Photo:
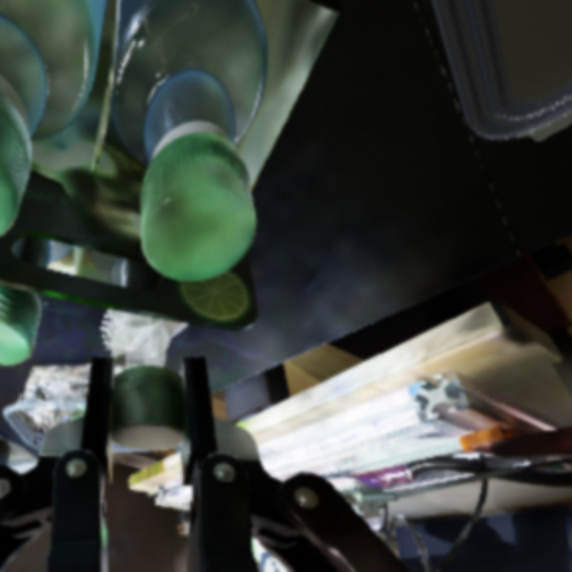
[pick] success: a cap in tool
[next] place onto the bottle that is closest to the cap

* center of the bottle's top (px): (137, 364)
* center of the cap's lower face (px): (147, 384)
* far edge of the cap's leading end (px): (147, 401)
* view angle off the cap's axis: 60 degrees
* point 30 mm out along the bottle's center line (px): (135, 442)
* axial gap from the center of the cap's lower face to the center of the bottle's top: 9.4 mm
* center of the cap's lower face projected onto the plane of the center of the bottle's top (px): (148, 361)
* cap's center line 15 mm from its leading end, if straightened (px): (147, 424)
